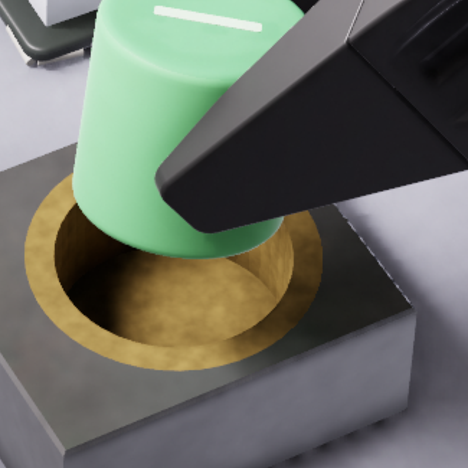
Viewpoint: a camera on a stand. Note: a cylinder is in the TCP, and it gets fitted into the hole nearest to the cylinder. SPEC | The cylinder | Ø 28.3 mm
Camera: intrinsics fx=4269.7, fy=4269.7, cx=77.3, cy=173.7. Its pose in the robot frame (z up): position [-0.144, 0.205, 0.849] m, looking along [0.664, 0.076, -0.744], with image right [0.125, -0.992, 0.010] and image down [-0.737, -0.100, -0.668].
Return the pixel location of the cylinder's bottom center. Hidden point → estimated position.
x=177, y=202
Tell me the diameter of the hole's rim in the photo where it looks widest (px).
240
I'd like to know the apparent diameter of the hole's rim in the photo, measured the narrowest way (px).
180
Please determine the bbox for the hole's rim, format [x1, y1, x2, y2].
[53, 166, 293, 347]
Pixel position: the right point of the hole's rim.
x=293, y=260
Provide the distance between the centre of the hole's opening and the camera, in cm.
58.3 cm
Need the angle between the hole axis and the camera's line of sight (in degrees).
41
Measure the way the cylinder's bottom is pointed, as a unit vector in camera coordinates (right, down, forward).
[-0.12, 0.83, 0.54]
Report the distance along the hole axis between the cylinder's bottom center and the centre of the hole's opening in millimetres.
18.9 mm
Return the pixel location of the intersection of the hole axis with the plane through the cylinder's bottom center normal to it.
x=177, y=162
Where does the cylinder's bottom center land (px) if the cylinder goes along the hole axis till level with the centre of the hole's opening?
x=173, y=295
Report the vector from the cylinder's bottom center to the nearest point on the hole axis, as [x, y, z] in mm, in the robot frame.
[7.1, 0.8, 0.0]
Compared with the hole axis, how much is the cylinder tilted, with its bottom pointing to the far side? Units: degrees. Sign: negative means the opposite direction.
-15
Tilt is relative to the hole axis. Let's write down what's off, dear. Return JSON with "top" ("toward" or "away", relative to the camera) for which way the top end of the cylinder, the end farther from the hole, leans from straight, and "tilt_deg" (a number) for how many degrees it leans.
{"top": "away", "tilt_deg": 15}
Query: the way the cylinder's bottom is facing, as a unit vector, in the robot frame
[-0.27, 0.08, -0.96]
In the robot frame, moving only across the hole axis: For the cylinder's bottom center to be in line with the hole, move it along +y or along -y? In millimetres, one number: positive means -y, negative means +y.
-0.8
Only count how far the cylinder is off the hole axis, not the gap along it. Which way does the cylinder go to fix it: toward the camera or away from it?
Away from the camera, 7.2 mm.
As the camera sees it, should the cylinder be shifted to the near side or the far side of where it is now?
the far side
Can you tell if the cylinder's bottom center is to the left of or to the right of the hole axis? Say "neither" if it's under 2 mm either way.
neither
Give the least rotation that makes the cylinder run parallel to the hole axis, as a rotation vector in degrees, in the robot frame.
[-5, -16, 0]
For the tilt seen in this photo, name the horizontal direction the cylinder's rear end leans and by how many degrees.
Right, 6°
